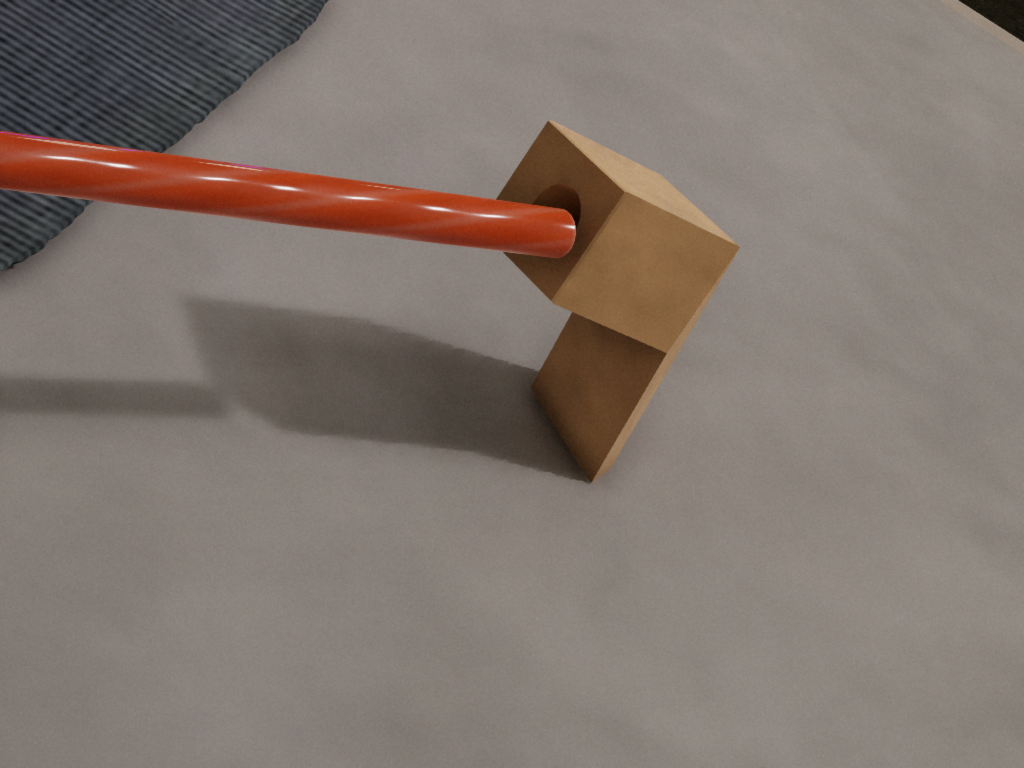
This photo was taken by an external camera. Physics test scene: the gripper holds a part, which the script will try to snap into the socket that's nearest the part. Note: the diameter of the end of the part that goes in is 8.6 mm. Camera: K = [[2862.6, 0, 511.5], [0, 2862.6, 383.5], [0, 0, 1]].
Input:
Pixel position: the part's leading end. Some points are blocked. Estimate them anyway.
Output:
x=560, y=233
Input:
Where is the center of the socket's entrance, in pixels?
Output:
x=552, y=219
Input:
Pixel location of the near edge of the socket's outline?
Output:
x=575, y=230
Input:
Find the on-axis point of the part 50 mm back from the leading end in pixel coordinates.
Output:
x=324, y=202
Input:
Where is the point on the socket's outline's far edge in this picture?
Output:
x=529, y=209
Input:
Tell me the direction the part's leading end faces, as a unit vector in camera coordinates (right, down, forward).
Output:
[0.78, 0.07, 0.63]
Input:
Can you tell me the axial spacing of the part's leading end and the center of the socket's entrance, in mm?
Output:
5.4 mm
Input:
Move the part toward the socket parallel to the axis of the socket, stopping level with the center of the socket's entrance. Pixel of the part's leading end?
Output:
x=581, y=243
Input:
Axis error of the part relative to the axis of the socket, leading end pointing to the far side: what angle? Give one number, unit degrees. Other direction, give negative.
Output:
-1
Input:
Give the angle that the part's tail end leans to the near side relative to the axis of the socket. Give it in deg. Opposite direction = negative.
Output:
-1
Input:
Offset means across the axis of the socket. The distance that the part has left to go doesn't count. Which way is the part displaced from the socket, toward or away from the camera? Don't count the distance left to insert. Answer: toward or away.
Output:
toward
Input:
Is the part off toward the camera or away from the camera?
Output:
toward the camera
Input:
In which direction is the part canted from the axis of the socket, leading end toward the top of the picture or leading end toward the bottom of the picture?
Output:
up
